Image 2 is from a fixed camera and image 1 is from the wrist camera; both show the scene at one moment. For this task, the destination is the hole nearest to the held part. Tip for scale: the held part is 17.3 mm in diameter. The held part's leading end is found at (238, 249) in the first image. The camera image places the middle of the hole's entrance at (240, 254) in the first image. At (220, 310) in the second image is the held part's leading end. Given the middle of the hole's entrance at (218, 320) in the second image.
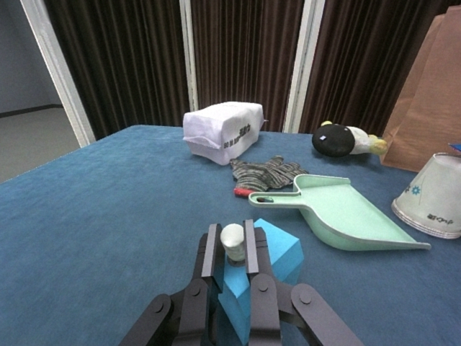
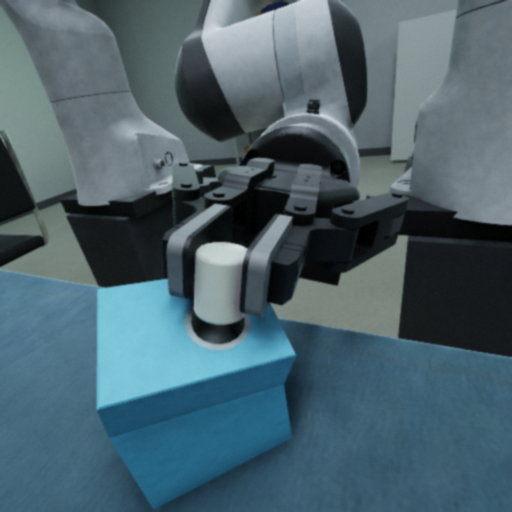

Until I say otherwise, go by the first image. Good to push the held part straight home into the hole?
No. Tilt the held part's rear end 19° away from the camera, pivoting on its leading end. Then guide it straight in.
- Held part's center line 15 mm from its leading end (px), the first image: (234, 239)
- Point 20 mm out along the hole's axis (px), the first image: (232, 234)
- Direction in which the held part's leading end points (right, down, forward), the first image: [0.21, 0.75, 0.63]
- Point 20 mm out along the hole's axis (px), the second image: (222, 280)
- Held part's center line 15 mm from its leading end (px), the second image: (223, 270)
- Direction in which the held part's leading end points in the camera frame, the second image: [-0.10, 0.92, 0.37]
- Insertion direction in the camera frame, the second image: [-0.15, 0.75, 0.65]
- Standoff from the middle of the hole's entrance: 5.1 mm
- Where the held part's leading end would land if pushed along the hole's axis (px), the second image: (219, 320)
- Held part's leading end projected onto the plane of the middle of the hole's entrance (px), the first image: (240, 254)
